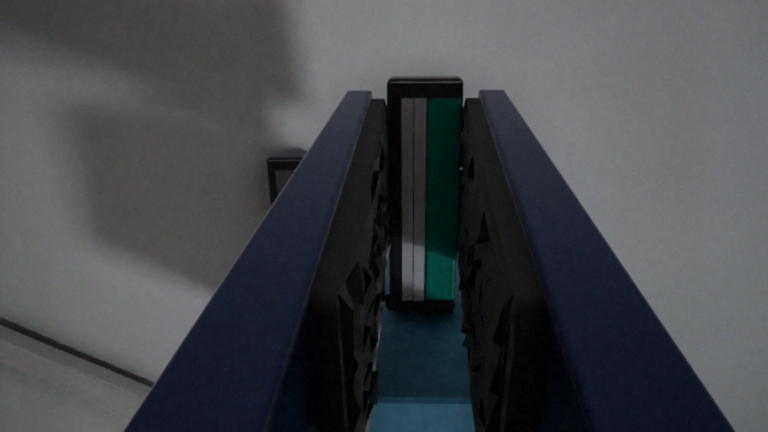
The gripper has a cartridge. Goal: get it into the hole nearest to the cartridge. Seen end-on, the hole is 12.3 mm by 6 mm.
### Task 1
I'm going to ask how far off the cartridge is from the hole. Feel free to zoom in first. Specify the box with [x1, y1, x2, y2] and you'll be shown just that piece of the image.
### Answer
[280, 110, 560, 390]
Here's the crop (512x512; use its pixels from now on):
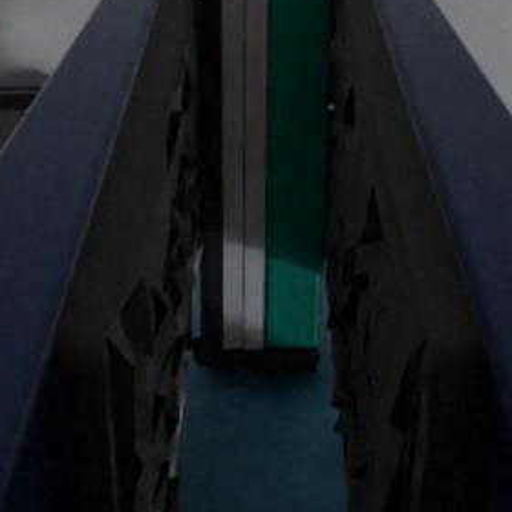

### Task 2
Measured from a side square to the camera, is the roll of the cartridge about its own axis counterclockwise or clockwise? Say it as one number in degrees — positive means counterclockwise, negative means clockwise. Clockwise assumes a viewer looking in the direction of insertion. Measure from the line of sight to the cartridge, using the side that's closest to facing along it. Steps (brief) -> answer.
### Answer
Across its leading end, its midline runs from (201,359) to (319,362)
Square to the camera, that would run from (201,359) to (319,362)
So it's rolled about 0°
Answer: 0

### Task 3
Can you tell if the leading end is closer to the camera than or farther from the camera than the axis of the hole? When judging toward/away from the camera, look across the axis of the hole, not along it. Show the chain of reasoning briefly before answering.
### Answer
Leading end at (260,360), hole at (256,351)
Gap along the axis ≈ 0.3 mm
Pushed straight in, it lands at (260,363)
Its miss has a component of 12.1 px closer to the camera
Scale that way ≈ 5.28 px/mm
Offset = 12.1 / 5.28 = 2.3 mm
Answer: Closer

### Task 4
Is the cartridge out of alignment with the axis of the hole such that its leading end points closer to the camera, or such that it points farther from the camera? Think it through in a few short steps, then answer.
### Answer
If it were straight, the cartridge would be seen about 60° from end-on
It's seen about 58° from end-on
Its back end leans 60 - 58 = 2° closer to the camera, so its leading end points farther from the camera
Answer: Farther

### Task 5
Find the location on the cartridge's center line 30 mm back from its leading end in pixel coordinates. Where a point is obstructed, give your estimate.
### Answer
(263,45)

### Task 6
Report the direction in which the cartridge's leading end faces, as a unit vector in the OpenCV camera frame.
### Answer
[0.02, 0.92, 0.38]
